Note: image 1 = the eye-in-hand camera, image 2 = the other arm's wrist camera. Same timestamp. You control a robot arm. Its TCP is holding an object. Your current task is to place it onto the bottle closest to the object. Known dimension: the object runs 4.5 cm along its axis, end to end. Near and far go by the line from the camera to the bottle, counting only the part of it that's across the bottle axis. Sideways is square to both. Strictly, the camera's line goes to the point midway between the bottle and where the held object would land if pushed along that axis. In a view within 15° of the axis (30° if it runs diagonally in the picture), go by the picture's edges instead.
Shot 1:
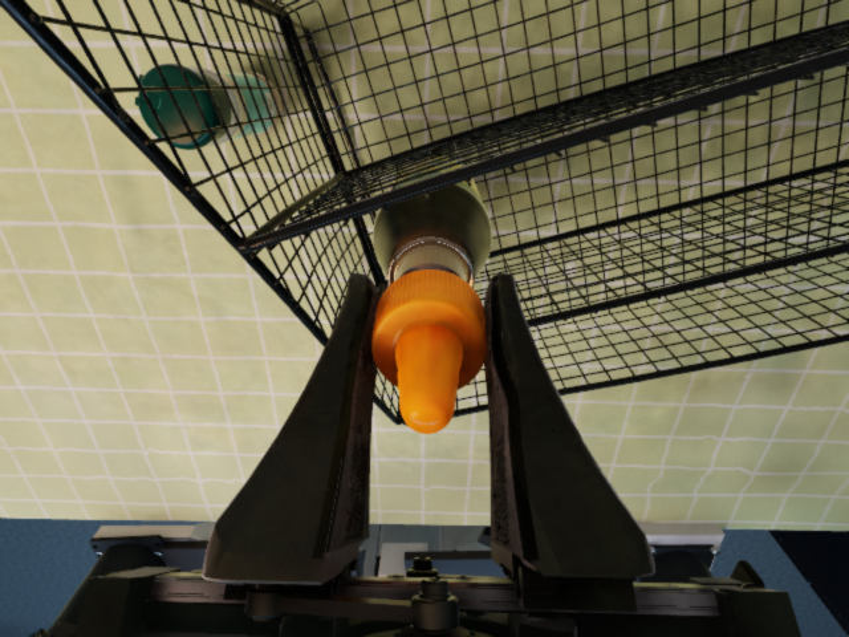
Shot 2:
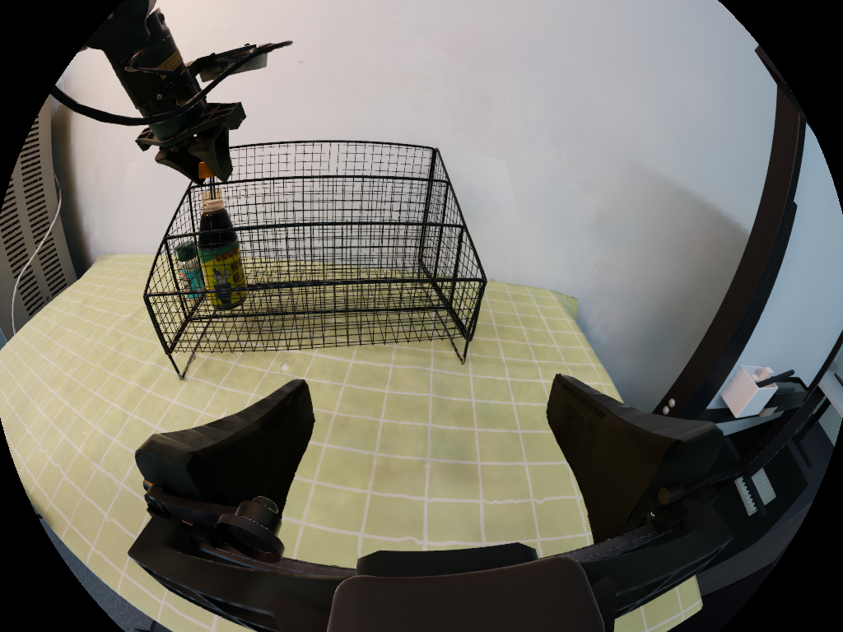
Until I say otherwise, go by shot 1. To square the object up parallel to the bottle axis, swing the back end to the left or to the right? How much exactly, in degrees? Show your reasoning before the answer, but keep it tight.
Leading end at [430, 318]
30 mm back along its center line: [428, 379]
If it were straight, that would be at [428, 377]
The difference has a component of 0.2 px to the left
At about 4.31 px/mm, that's 0.2 / 4.31 = 0.0 mm
Its back end leans asin(0.0 / 30) = 0° that way
Final answer: 0°

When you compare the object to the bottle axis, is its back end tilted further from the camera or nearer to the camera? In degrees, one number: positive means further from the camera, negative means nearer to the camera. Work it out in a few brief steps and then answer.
If it were straight, the object would be seen about 27° from end-on
It's seen about 28° from end-on
Its back end leans 28 - 27 = 1° further from the camera, so its leading end points nearer to the camera
Final answer: 1

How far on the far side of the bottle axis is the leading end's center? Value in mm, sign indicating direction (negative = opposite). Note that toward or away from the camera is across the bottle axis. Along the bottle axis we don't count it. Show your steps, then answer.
Shot 1: leading end at [430, 318], bottle at [430, 283]
Shot 2: leading end at [211, 175], bottle at [212, 201]
Let g be the gap along the axis, d the offset away from shot 1's camera, and s the offset to the right in shot 1
s ≈ 0.2 mm
In shot 1 it looks 10.3 mm out along the axis: 0.39 g + 0.92 d = 10.3
In shot 2 it looks 31.1 mm out along the axis: 0.99 g - 0.12 d - 0.11 s = 31.1
Solving: g = 31.2 mm, d = -2.0 mm
Final answer: -2.0
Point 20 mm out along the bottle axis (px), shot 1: [430, 307]
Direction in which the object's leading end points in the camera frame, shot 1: [0.03, -0.48, 0.88]
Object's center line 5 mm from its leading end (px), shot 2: [211, 171]
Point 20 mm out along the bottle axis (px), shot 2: [211, 185]
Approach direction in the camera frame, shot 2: [-0.11, 0.83, 0.55]
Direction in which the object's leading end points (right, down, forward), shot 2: [-0.11, 0.82, 0.56]
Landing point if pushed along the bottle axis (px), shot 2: [213, 201]
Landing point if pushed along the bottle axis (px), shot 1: [431, 278]

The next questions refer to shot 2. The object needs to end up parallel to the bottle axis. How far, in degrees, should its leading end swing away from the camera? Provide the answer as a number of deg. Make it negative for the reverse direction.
-1
